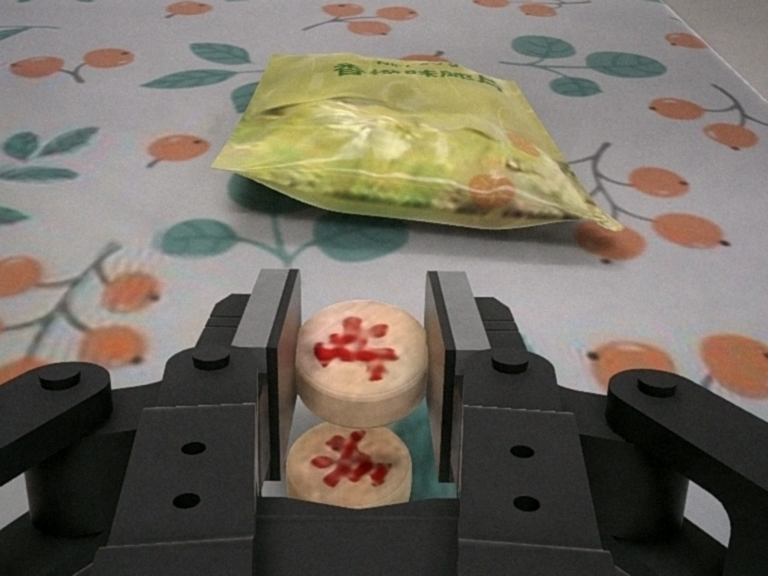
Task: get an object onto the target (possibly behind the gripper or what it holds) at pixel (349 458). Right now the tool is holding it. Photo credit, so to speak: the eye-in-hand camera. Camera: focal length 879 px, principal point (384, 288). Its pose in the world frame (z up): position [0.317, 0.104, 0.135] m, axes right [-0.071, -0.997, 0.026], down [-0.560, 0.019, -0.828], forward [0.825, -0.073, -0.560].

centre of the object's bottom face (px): (362, 380)
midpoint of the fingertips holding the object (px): (362, 334)
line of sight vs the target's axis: 45 deg
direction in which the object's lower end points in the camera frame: [-0.02, 0.75, 0.66]
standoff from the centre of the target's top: 20.0 mm
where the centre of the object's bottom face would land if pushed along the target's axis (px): (360, 458)
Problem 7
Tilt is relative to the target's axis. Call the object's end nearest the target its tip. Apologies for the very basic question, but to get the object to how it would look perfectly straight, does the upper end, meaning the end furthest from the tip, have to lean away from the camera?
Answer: Yes
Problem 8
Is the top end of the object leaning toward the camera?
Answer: Yes
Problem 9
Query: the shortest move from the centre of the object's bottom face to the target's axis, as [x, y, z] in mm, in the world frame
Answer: [0.1, 2.3, 0.0]
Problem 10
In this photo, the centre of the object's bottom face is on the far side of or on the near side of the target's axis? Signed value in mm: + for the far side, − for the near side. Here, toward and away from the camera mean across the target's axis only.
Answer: +0.1
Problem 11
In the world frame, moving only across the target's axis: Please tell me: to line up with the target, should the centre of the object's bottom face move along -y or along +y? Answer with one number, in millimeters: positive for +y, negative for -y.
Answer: +2.3
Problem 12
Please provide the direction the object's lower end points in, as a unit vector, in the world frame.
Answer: [0.13, -0.01, -0.99]
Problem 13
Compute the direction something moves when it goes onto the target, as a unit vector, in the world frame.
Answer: [0.00, 0.00, -1.00]
